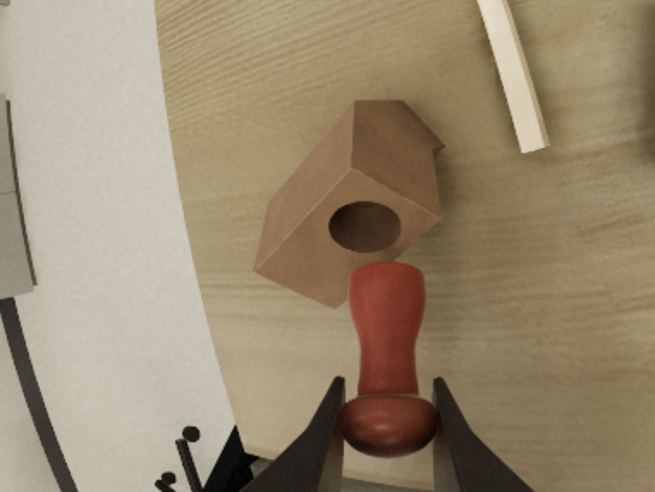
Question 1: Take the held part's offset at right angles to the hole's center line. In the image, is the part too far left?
No
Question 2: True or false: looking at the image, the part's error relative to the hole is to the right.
True
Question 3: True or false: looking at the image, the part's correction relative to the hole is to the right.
False
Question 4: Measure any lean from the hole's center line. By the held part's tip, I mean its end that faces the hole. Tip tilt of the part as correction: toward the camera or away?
As correction, the tip should be tilted 14° away from the camera.
